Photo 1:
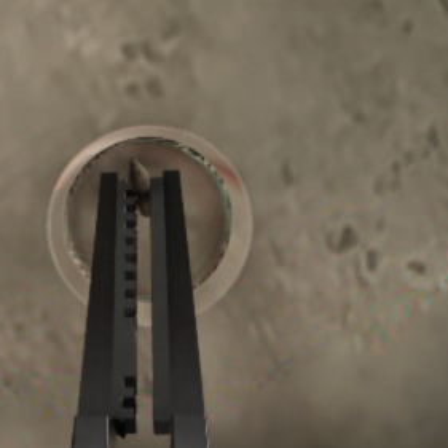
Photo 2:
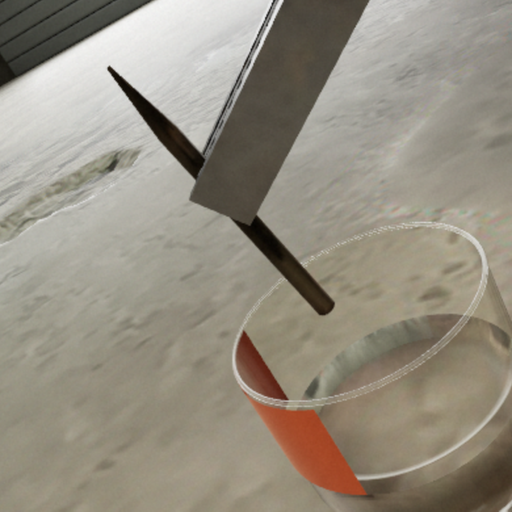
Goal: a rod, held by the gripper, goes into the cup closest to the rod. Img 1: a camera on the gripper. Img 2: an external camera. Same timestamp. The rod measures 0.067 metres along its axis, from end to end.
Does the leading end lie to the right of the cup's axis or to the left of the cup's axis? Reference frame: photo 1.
Left

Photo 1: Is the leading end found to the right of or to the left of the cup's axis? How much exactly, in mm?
Left, 1 mm

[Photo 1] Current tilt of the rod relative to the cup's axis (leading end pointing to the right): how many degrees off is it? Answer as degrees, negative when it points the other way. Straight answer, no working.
3

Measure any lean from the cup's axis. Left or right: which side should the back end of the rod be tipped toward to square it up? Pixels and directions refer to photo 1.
Right

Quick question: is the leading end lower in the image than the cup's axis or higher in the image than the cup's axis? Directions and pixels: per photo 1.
Higher

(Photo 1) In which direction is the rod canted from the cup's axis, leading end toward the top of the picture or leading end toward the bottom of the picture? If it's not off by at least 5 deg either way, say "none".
Down

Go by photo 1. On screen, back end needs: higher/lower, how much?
Lower, 10°
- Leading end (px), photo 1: [147, 210]
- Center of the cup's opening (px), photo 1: [150, 226]
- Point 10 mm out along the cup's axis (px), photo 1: [151, 229]
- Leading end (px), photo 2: [327, 308]
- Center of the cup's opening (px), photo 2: [350, 302]
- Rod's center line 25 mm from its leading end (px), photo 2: [254, 228]
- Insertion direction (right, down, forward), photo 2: [0.47, 0.79, 0.39]
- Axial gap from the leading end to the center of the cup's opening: 1 mm
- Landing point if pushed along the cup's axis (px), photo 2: [330, 313]
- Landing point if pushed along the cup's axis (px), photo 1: [147, 209]
